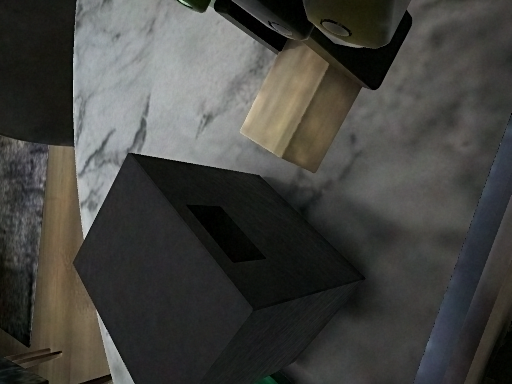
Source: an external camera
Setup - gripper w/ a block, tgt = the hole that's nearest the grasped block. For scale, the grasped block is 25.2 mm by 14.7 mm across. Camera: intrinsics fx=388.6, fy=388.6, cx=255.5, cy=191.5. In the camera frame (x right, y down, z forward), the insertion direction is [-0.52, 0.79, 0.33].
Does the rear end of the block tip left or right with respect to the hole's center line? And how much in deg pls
Left, 5.9°
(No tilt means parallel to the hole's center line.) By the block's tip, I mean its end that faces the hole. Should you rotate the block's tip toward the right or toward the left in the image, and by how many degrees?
Toward the left, 5.9°
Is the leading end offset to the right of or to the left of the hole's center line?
Left
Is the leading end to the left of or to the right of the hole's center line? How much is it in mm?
Left, 1 mm
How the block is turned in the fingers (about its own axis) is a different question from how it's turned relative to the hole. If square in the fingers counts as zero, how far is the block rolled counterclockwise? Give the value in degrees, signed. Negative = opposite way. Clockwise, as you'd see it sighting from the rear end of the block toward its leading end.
-11.4
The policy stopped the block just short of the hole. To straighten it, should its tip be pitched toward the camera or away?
Its tip should be pitched away from the camera.
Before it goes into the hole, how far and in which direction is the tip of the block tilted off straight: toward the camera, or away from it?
9.6° toward the camera
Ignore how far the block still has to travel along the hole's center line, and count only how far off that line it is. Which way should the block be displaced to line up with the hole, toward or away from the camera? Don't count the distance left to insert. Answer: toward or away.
away
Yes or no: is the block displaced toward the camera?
Yes
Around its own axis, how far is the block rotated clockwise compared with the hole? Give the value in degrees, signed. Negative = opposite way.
17.8
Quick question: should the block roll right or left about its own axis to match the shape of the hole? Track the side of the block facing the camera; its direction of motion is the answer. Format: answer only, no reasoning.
Right
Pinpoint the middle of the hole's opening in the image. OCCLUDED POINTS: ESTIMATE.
(226, 231)
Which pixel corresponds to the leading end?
(275, 152)
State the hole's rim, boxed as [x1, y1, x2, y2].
[185, 204, 266, 262]
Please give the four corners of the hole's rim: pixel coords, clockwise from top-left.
(185, 204), (220, 206), (266, 258), (233, 262)
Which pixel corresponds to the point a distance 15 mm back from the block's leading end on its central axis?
(298, 107)
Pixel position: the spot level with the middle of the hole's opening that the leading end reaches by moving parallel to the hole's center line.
(223, 232)
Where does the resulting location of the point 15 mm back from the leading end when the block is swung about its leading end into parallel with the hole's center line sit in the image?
(302, 110)
